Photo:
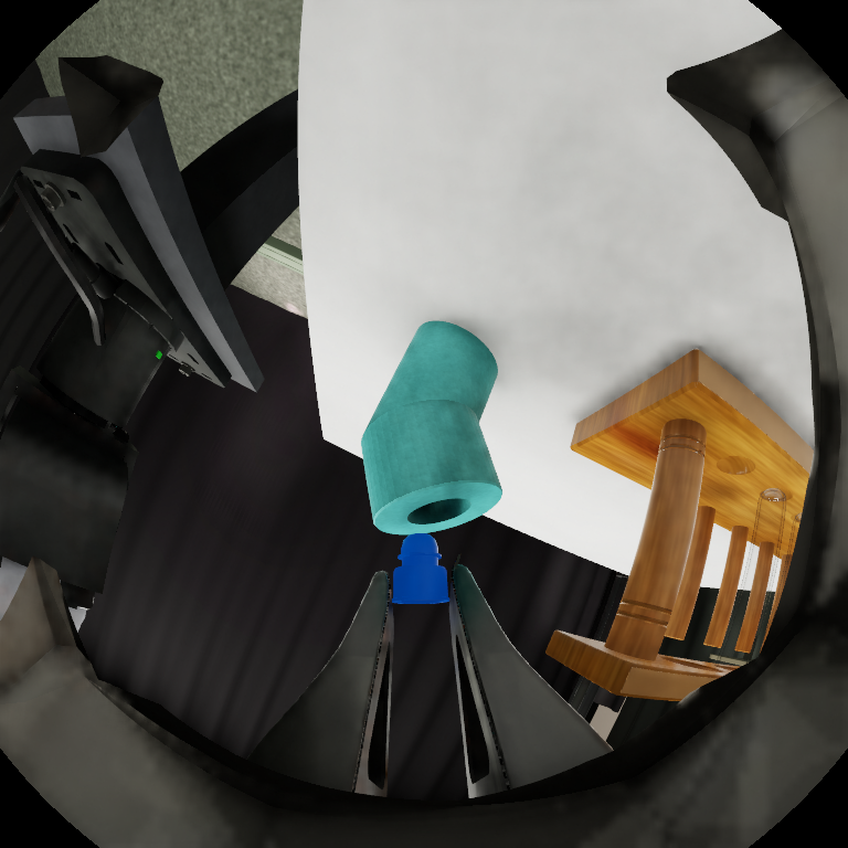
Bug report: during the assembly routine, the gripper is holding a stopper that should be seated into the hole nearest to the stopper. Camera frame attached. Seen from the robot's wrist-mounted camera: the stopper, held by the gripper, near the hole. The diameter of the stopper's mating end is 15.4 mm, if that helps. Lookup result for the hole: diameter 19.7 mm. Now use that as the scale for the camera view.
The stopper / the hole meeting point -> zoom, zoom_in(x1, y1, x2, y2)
zoom_in(330, 430, 520, 620)
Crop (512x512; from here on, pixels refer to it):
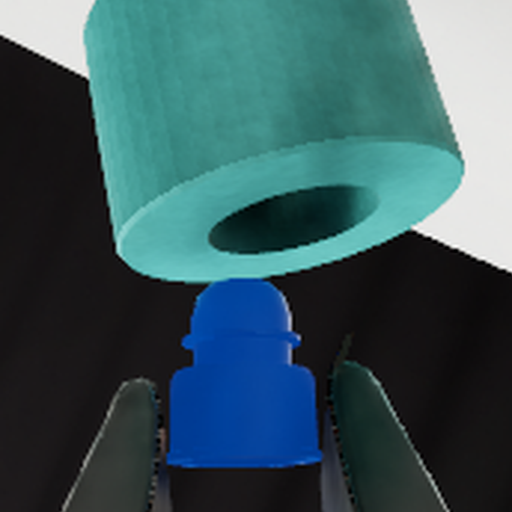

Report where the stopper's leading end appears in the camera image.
[240, 285]

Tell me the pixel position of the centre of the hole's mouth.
[294, 222]

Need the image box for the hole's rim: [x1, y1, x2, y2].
[207, 184, 380, 254]

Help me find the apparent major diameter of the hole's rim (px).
177 px

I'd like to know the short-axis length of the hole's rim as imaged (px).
56 px

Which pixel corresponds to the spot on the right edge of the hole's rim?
[380, 200]

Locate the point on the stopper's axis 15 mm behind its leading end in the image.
[243, 417]

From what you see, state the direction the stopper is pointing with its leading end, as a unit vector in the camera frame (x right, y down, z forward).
[-0.02, -0.85, 0.53]

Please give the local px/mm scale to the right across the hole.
9.0

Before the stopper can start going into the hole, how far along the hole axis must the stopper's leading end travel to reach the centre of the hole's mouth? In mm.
5.2 mm

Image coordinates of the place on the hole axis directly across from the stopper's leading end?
[305, 265]

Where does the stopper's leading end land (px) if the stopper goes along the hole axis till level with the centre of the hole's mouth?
[230, 242]

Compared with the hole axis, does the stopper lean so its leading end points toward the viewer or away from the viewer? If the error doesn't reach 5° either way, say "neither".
neither

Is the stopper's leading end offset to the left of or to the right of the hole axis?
Left

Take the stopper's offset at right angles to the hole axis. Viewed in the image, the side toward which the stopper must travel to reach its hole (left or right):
Right

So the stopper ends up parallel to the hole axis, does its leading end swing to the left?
Yes

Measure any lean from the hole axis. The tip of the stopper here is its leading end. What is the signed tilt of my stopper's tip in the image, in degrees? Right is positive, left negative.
11.1°

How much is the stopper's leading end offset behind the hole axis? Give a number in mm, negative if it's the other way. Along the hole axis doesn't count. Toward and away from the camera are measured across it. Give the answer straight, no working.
+1.9
